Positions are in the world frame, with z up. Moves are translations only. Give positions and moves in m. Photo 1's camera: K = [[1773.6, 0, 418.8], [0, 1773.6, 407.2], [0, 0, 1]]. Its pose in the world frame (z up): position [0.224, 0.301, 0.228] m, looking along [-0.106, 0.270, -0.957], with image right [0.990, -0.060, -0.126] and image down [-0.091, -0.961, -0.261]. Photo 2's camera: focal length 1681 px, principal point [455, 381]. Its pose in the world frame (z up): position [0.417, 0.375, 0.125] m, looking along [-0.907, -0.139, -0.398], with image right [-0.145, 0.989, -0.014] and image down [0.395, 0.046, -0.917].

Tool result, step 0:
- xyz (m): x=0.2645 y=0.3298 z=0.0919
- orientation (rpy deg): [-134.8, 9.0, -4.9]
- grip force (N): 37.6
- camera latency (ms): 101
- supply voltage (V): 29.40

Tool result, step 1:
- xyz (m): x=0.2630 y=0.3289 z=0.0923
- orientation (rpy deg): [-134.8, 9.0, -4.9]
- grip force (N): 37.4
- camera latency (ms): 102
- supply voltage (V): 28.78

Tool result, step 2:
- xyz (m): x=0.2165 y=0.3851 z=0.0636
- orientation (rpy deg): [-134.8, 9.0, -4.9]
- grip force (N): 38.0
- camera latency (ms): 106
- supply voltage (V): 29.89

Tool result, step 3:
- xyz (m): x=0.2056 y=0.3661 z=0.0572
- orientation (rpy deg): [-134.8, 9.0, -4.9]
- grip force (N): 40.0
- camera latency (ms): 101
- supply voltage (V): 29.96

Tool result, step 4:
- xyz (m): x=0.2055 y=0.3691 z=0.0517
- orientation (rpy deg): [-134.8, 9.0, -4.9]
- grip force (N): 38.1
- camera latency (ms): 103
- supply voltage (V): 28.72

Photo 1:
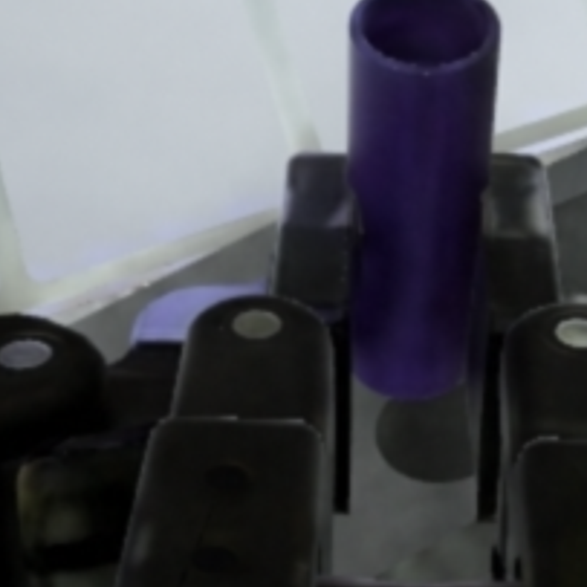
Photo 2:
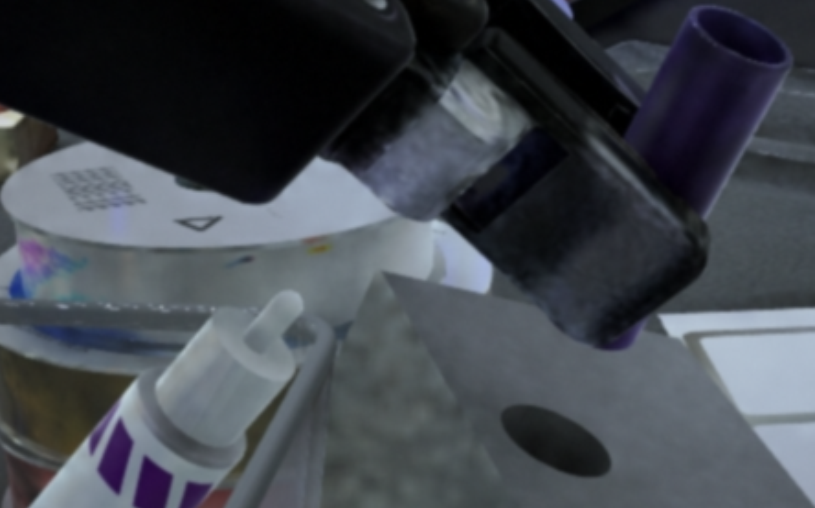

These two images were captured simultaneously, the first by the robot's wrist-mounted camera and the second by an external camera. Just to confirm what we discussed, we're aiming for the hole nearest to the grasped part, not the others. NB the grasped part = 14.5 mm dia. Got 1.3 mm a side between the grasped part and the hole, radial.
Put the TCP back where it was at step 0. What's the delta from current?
x=0.0590 y=-0.0393 z=0.0402
